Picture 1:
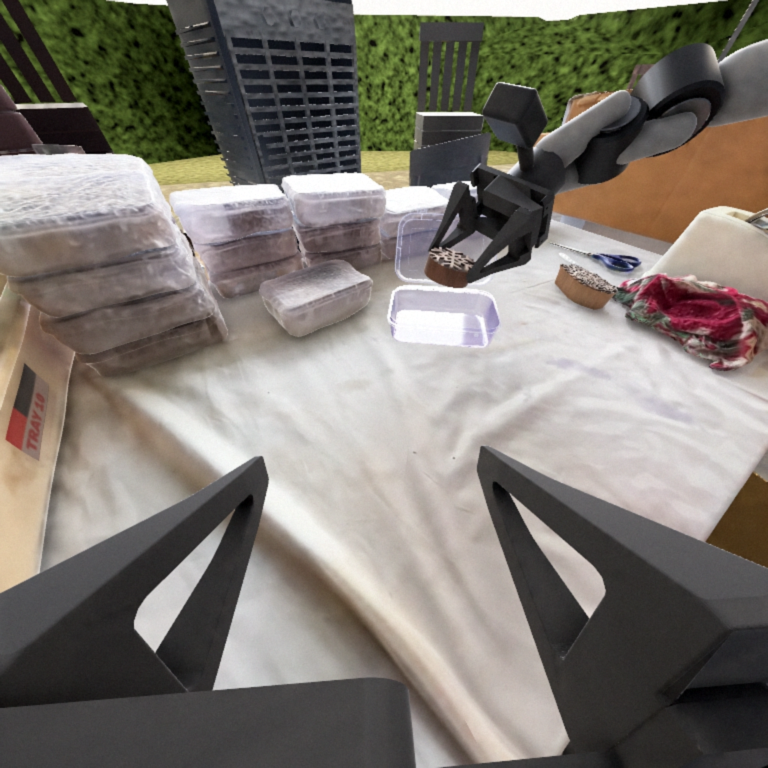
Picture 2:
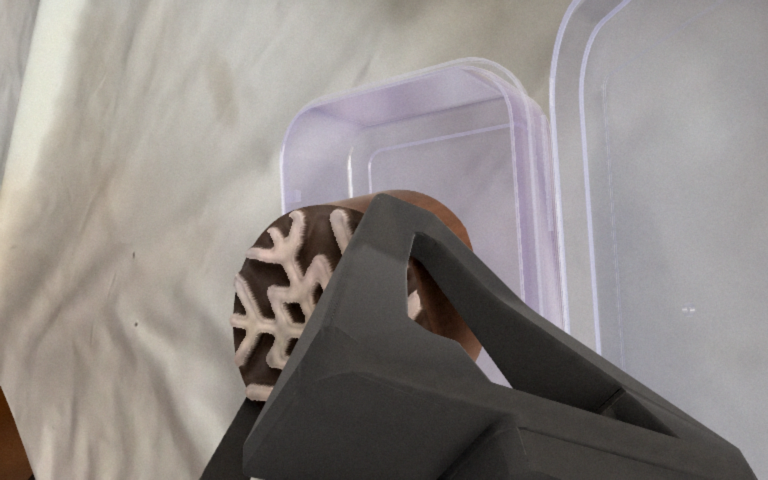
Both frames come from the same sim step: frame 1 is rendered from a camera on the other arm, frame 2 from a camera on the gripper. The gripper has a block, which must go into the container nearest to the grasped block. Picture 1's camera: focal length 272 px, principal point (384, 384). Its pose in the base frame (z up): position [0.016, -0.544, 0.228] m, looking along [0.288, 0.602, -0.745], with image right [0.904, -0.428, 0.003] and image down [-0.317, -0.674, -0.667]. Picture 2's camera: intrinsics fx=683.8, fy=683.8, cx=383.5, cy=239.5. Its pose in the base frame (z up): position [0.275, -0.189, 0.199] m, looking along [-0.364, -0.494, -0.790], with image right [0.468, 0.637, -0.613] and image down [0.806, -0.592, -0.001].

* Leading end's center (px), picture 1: (445, 276)
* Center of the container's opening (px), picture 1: (443, 305)
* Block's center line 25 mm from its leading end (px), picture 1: (452, 256)
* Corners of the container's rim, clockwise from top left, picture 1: (395, 285), (491, 291), (501, 329), (389, 321)
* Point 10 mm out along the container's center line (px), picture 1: (445, 298)
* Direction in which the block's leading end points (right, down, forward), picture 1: [-0.16, 0.67, 0.72]
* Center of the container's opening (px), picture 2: (389, 304)
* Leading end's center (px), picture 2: (389, 304)
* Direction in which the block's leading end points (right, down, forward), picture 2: [0.57, -0.15, 0.81]
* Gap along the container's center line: 27.4 mm
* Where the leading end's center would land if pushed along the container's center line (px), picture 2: (448, 296)
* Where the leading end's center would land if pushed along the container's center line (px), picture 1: (441, 296)
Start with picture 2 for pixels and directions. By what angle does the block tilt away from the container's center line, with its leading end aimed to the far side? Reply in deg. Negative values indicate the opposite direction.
1.5
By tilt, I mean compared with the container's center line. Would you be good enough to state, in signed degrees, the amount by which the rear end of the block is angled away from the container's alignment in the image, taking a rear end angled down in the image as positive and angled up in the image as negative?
+8.8°
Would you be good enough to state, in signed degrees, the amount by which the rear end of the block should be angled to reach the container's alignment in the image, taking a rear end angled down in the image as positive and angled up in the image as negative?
-8.8°
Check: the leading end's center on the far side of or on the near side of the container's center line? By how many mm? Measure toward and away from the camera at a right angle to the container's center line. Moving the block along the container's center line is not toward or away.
Near side, 21.1 mm
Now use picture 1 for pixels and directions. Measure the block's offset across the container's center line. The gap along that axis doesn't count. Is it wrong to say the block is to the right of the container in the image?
Yes
